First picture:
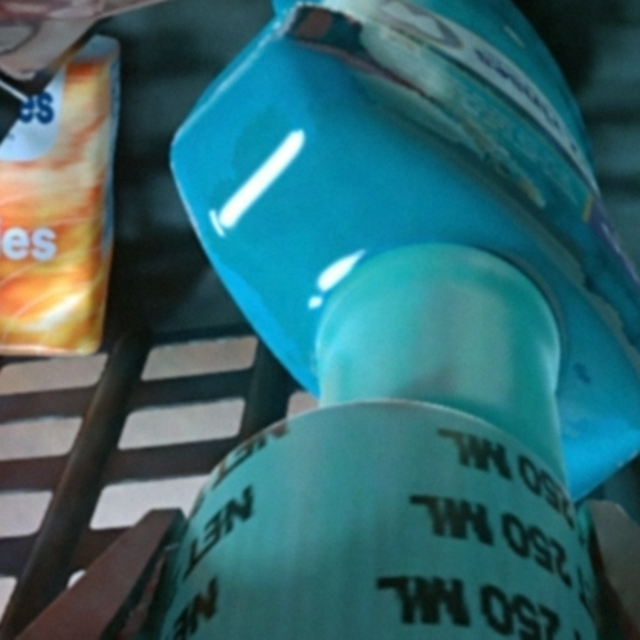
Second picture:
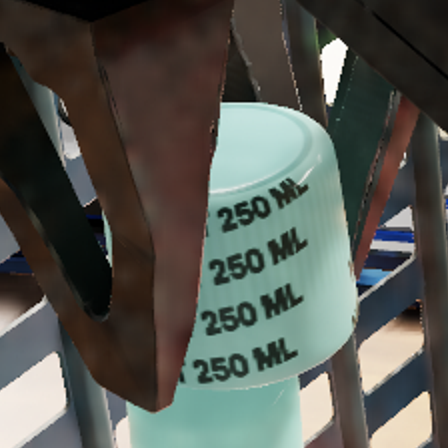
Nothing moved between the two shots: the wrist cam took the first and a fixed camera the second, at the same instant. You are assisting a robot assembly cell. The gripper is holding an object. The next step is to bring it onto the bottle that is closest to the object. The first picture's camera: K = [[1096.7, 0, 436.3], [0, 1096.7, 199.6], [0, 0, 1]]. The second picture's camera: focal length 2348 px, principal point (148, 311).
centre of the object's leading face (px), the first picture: (384, 548)
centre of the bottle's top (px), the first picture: (437, 521)
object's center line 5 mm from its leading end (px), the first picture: (382, 594)
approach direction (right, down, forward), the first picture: [0.00, -0.39, 0.92]
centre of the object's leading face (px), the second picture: (239, 330)
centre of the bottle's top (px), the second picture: (210, 373)
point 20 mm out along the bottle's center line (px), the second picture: (200, 251)
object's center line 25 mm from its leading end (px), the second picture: (217, 171)
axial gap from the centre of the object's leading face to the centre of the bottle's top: 5.6 mm
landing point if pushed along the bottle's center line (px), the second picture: (242, 363)
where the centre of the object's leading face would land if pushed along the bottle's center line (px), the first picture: (387, 506)

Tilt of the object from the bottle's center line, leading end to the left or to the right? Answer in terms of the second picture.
right

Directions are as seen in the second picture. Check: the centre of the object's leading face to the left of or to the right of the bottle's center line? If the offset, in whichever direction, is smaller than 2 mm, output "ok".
right

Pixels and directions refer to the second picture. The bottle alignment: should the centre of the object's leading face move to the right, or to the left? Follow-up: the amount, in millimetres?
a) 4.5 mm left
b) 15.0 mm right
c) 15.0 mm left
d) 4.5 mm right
a

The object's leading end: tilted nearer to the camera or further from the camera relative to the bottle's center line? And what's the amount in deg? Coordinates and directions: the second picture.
nearer, 2°

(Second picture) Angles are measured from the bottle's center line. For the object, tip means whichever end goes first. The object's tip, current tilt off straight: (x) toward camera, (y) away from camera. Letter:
x

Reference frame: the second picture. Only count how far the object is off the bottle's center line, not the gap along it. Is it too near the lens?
No

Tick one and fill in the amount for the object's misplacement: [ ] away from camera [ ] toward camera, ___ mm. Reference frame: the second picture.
Away from camera, 1.8 mm

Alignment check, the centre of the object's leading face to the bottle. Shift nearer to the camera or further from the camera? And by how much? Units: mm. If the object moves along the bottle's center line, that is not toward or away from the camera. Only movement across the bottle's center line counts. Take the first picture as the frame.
further, 1.6 mm
